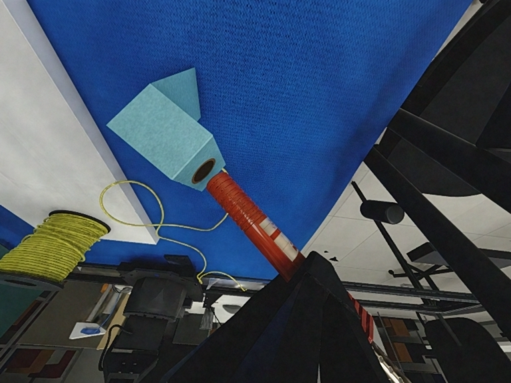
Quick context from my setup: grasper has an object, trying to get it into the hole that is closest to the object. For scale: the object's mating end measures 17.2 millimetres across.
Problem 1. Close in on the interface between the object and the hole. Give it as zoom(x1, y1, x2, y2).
zoom(150, 90, 310, 250)
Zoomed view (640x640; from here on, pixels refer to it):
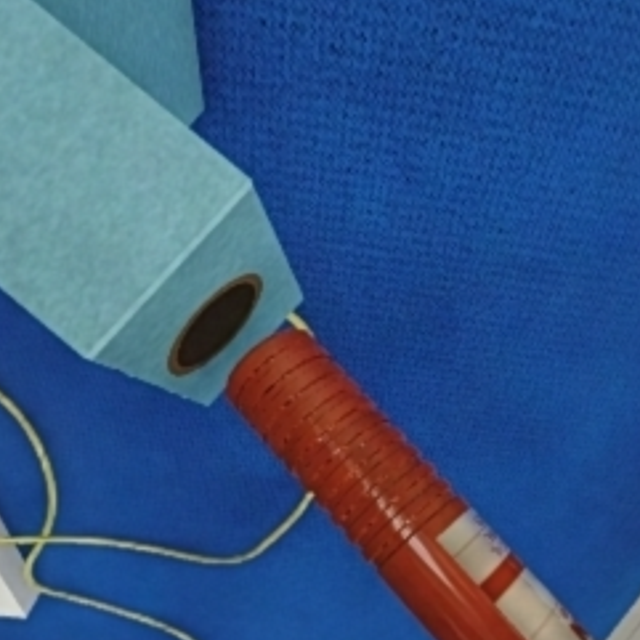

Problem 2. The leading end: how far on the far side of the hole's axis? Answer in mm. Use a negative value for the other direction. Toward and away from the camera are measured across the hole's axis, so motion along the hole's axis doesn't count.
-2.4

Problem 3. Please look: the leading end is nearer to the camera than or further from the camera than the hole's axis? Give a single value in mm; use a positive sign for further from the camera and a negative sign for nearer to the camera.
-2.4

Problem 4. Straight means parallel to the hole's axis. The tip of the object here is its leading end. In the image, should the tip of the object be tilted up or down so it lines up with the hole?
down

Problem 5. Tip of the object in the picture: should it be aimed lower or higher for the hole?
lower

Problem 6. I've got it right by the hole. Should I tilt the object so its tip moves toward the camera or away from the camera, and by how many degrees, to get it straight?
Tip toward the camera, 8°

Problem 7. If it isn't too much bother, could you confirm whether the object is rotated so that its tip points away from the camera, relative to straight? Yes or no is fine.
Yes
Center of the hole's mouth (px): (217, 325)
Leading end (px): (265, 362)
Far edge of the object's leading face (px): (279, 375)
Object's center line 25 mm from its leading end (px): (367, 476)
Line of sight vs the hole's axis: 70 degrees
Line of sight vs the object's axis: 67 degrees
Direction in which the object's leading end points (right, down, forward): [-0.67, -0.72, 0.18]
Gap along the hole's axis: 10.8 mm
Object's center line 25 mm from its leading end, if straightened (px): (385, 461)
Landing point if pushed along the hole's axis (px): (214, 320)
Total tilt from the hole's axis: 12 degrees
